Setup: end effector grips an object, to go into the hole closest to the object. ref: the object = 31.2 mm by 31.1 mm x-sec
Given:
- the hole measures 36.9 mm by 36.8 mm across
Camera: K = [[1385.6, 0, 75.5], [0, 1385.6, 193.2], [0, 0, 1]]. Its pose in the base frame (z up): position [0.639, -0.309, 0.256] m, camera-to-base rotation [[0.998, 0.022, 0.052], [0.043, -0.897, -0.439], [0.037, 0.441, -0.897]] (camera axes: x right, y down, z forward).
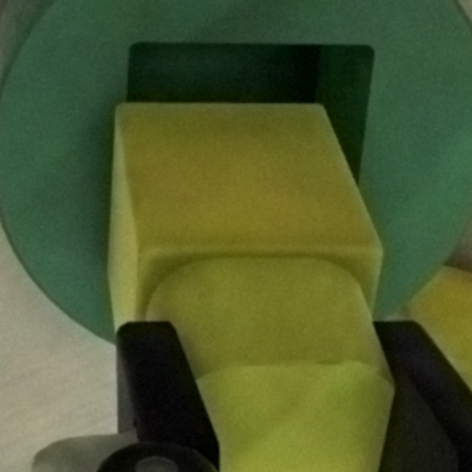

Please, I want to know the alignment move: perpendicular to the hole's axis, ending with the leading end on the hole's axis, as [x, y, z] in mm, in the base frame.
[4.8, 4.7, 0.0]
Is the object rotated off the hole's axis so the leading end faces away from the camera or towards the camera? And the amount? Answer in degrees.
6° towards
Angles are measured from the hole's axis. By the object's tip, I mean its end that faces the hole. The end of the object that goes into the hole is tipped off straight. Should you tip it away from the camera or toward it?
away
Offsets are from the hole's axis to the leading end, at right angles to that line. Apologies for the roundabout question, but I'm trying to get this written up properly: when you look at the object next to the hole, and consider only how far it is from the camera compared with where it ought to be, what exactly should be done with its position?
Move it closer to the camera
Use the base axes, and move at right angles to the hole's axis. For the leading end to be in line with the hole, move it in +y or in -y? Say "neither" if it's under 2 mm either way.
+y
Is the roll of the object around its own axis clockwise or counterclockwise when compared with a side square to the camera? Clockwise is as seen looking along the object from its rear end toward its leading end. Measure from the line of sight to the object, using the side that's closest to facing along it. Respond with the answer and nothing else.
Clockwise
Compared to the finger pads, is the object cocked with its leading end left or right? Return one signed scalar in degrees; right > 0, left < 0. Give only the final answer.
0
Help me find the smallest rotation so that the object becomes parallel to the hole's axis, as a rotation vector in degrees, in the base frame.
[-6, -1, 0]
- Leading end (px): [212, 191]
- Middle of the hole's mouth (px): [243, 156]
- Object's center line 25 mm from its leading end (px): [236, 287]
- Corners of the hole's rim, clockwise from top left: [129, 41], [376, 44], [348, 262], [119, 261]
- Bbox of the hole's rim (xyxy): [119, 41, 376, 262]
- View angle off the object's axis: 33°
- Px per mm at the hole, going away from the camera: 5.8
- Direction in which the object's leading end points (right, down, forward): [-0.05, -0.53, 0.84]
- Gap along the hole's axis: 3 mm
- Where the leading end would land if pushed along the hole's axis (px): [209, 183]
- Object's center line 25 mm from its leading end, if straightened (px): [235, 271]
